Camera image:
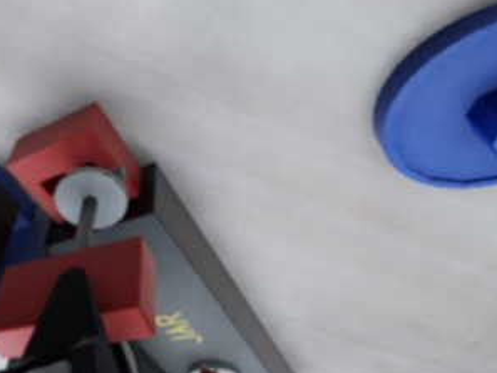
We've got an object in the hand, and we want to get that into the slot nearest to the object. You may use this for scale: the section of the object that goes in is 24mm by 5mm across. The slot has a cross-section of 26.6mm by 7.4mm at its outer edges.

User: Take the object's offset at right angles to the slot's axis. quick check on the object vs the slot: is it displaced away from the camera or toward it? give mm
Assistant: toward the camera, 11.9 mm
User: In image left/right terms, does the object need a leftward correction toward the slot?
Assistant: Yes
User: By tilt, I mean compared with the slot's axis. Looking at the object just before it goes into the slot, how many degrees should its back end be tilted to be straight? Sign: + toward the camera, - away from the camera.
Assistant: -5.7°
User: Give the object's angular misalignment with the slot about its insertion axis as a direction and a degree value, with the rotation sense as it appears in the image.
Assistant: clockwise 7.5 deg
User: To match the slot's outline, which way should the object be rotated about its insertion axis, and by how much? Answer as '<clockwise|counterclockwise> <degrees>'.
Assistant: counterclockwise 7.5
